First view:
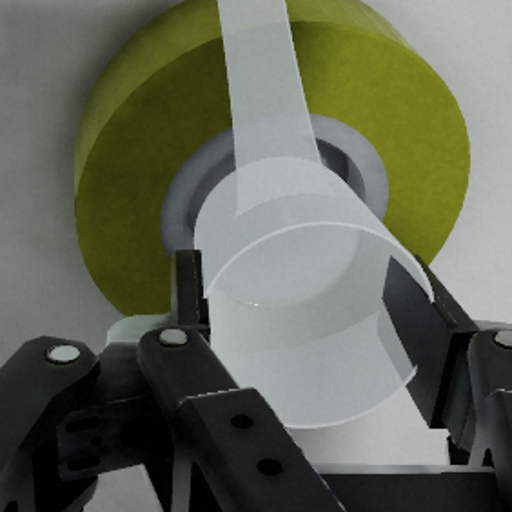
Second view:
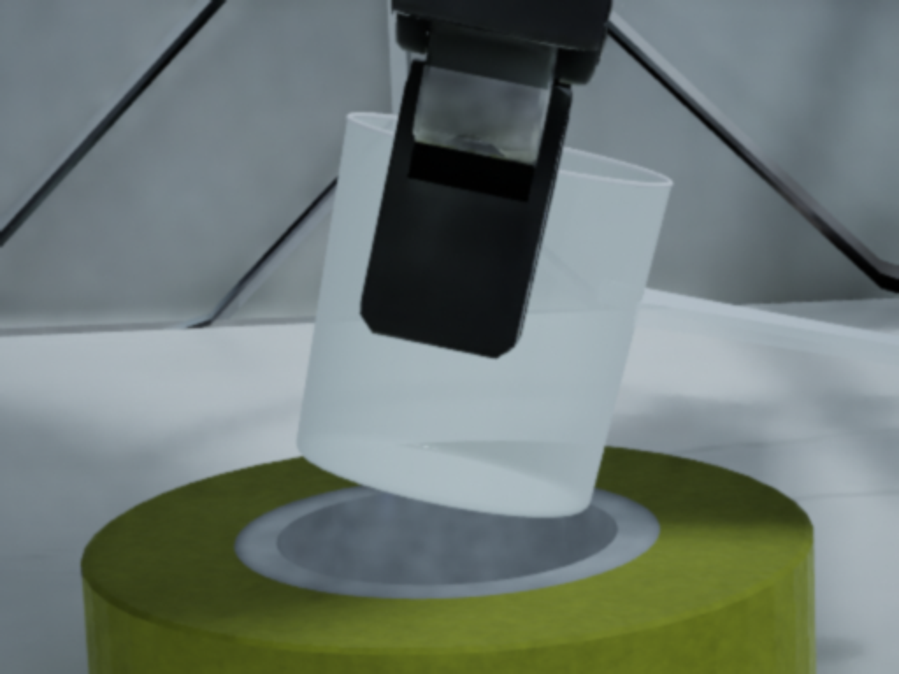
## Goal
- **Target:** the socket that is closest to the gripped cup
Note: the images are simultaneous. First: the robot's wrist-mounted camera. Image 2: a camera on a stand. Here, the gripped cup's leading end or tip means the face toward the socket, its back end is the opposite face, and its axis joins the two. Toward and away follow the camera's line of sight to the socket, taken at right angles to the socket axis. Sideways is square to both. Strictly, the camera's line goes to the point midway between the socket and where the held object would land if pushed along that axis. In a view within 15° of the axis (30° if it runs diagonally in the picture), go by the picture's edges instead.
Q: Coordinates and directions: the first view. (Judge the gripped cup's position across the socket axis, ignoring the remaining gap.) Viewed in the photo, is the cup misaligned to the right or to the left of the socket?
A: Left

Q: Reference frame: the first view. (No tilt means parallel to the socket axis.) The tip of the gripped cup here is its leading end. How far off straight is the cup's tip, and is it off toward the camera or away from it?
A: 15°, away from the camera
